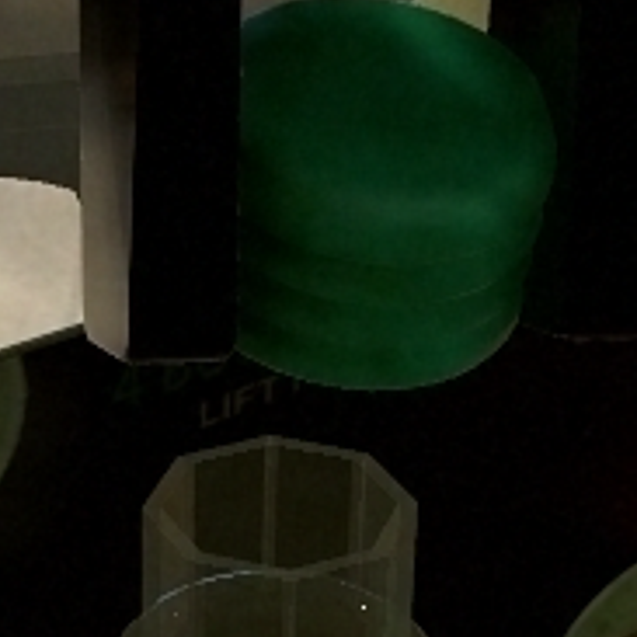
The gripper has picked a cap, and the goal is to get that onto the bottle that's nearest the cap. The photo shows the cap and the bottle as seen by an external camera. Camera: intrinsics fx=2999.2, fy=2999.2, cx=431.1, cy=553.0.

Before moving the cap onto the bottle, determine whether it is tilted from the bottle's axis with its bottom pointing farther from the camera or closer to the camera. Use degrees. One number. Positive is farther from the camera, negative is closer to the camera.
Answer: 12
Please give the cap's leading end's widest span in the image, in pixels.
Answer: 356 px
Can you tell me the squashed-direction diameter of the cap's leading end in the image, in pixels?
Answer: 223 px
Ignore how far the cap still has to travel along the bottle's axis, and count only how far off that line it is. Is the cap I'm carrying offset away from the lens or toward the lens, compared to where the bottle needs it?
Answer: It's offset away from the lens.
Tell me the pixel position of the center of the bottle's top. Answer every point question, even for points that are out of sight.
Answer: (280, 505)
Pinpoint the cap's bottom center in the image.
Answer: (346, 278)
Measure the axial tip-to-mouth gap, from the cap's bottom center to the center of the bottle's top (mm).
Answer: 17.3 mm
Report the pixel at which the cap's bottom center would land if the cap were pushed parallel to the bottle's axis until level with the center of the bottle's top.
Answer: (338, 481)
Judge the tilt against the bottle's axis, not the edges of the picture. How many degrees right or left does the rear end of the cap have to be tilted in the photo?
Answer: 7° left.
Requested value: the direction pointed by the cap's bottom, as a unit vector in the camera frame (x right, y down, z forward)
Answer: [-0.17, 0.71, 0.69]
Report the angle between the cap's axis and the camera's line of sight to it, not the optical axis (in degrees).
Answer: 51 deg
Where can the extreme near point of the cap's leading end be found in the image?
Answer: (339, 396)
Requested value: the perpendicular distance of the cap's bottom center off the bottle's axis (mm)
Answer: 5.7 mm
